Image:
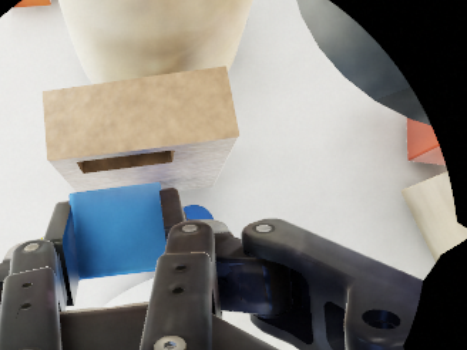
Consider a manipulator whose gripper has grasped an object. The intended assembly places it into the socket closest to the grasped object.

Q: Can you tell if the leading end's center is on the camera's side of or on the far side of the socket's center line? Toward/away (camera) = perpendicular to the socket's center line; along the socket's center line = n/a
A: Camera's side

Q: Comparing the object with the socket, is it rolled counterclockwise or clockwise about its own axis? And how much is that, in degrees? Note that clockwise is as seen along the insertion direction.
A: 5 deg clockwise

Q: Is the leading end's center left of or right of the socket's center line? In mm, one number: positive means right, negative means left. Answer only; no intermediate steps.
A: -5.9

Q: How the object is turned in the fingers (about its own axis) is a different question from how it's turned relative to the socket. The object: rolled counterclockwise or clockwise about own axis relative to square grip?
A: Clockwise

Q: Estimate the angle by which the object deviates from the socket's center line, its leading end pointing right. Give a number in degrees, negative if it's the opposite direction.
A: -1

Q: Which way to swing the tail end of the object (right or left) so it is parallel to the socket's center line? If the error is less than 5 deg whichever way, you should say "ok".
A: ok
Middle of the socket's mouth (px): (126, 162)
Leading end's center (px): (113, 190)
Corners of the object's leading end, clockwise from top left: (67, 191), (160, 180), (156, 189), (70, 199)
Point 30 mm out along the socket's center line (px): (135, 240)
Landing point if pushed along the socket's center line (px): (110, 159)
